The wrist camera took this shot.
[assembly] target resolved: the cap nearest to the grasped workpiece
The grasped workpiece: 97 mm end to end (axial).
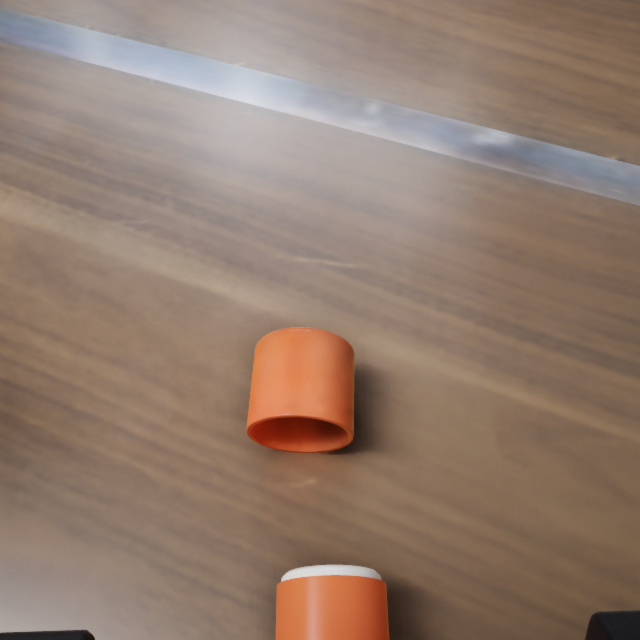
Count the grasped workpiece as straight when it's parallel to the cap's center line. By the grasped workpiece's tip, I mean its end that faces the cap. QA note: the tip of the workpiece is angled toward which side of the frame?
Left

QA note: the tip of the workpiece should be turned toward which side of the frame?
Right

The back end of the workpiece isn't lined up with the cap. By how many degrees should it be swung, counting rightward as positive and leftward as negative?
-3°

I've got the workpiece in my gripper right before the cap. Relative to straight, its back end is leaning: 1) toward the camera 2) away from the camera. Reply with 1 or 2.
1

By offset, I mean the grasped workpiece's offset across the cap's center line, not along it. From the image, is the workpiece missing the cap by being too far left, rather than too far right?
No

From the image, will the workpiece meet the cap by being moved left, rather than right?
Yes

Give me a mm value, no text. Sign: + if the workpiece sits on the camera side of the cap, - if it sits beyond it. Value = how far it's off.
1.1
